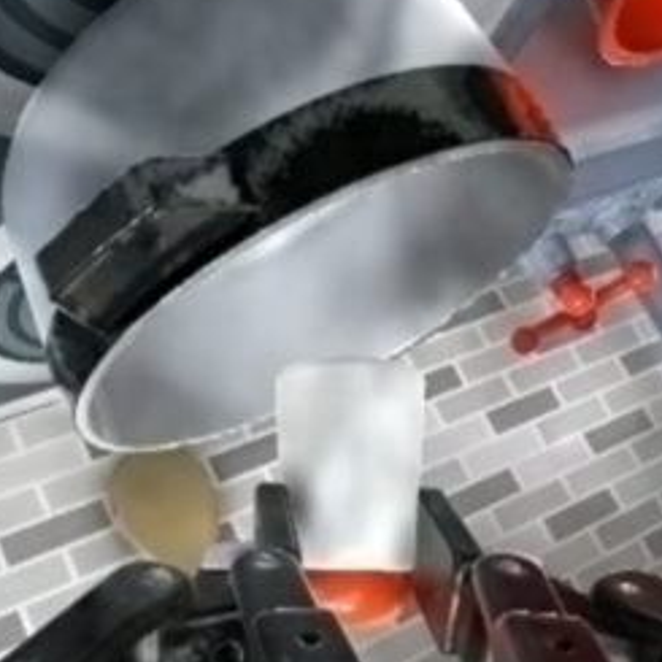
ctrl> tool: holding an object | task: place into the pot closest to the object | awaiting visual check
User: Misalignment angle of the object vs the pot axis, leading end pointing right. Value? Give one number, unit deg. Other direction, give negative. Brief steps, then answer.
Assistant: Leading end at (349, 374)
50 mm back along its center line: (347, 589)
If it were straight, that would be at (449, 568)
The difference has a component of 100.0 px left
At about 4.47 px/mm, that's 100.0 / 4.47 = 22.4 mm
Its back end leans asin(22.4 / 50) = 27° that way, so its leading end points right
=> 27
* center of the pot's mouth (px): (321, 332)
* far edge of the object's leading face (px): (356, 391)
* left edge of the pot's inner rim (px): (114, 445)
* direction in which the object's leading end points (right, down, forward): [0.03, -0.99, 0.11]
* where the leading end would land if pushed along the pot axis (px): (325, 328)
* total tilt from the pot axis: 27 degrees
